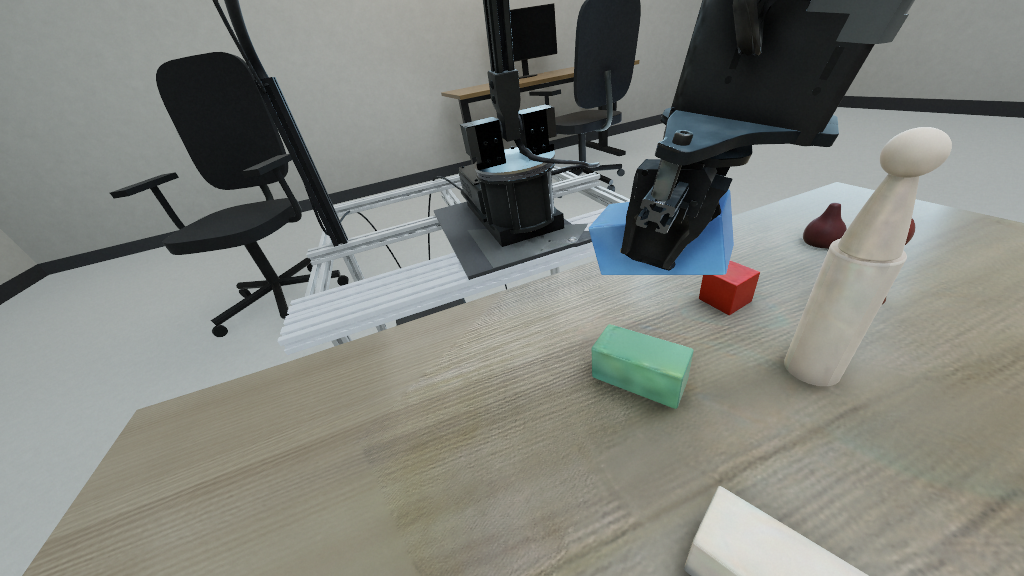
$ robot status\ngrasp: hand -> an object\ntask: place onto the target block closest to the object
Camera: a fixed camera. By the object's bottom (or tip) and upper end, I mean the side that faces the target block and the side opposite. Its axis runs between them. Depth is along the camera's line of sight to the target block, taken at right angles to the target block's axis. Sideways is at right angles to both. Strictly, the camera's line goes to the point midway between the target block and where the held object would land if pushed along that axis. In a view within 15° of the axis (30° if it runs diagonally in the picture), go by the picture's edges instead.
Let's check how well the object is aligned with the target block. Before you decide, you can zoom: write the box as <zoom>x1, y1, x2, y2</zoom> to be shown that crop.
<zoom>500, 210, 810, 520</zoom>
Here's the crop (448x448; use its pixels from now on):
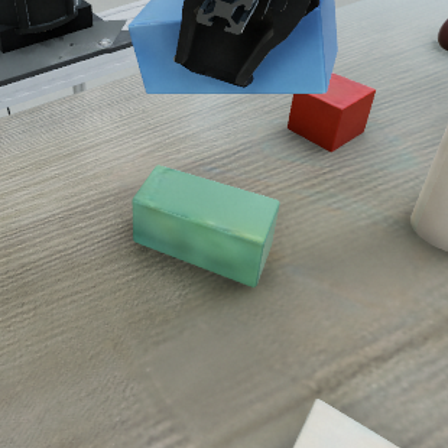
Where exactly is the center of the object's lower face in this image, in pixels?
[237, 74]
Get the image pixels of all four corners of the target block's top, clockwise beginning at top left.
[156, 162], [281, 199], [263, 245], [130, 199]
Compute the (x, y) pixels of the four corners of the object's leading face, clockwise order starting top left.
[172, 56], [340, 50], [325, 97], [145, 94]
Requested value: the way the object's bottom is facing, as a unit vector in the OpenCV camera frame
[0.35, 0.82, 0.46]
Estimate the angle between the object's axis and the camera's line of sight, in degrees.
60°
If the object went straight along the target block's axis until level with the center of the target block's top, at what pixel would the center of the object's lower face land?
[221, 219]
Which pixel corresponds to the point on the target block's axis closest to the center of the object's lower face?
[215, 58]
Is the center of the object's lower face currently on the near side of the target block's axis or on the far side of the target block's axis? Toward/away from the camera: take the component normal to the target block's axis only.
near side
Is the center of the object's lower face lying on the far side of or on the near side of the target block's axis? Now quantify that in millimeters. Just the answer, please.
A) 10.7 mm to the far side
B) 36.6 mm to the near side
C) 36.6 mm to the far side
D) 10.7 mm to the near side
D
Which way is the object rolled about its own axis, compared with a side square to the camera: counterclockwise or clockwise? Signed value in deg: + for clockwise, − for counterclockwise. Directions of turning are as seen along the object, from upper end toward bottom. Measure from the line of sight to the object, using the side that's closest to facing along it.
19
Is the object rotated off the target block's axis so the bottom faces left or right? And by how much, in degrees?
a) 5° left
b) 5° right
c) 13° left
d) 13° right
d
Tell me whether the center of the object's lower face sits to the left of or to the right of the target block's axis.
right
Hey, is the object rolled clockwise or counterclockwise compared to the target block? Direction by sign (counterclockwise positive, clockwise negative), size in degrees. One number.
1
